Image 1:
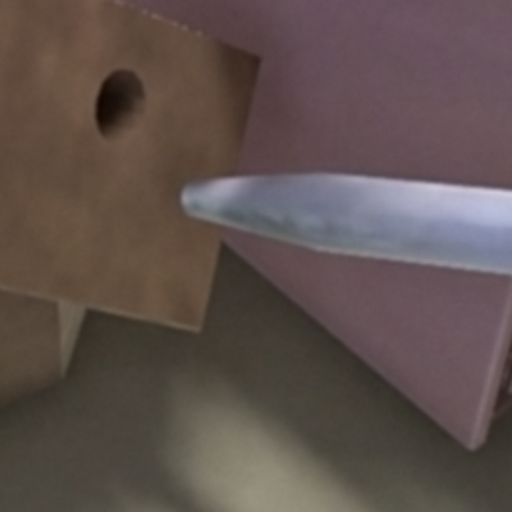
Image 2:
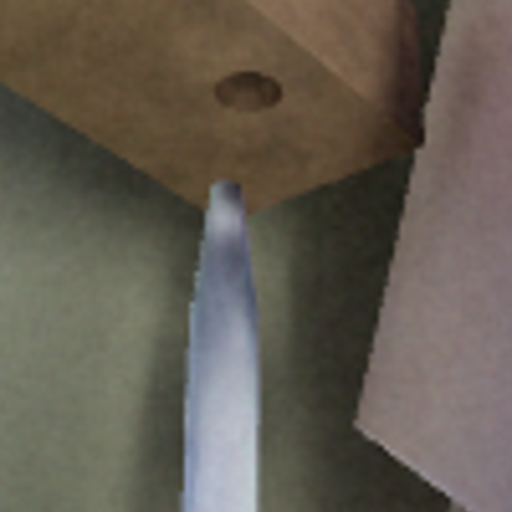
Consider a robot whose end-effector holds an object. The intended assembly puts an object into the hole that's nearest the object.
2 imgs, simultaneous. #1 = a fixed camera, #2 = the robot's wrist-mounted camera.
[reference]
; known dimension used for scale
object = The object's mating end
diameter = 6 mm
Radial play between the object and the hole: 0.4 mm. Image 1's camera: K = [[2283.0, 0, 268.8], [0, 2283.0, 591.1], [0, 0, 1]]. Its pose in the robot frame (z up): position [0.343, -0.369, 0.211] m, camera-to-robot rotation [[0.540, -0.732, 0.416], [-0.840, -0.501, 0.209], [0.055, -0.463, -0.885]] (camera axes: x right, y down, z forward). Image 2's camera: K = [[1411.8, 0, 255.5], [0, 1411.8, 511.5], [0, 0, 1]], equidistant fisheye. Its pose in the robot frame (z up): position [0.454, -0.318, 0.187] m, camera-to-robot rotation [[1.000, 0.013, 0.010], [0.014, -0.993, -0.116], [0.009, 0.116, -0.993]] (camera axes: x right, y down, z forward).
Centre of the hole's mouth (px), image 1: (120, 106)
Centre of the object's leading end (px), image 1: (193, 198)
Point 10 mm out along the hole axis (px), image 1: (204, 120)
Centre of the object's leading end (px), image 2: (226, 190)
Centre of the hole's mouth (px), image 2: (248, 92)
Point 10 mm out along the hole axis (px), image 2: (247, 176)
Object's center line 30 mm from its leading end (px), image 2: (224, 452)
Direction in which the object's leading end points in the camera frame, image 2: [0.00, -0.91, 0.42]
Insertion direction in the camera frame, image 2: [0.01, -0.94, 0.33]
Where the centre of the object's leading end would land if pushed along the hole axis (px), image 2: (227, 136)
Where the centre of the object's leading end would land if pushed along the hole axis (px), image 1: (139, 187)
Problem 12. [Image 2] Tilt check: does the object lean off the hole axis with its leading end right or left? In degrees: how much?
Left, 1°
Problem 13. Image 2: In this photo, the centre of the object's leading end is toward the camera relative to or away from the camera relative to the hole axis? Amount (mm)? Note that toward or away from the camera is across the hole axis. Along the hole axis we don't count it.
Away, 7.9 mm
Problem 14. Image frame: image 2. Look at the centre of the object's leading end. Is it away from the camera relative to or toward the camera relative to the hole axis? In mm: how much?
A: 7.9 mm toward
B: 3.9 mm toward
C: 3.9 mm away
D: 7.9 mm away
D
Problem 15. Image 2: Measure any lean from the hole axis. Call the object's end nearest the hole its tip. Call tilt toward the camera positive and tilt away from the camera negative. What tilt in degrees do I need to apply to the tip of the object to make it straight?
+6°
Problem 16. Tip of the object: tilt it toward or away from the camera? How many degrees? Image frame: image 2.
Toward, 6°
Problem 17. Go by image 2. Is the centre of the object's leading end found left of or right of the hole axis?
Left
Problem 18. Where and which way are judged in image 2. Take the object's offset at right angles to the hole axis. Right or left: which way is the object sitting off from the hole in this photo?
left
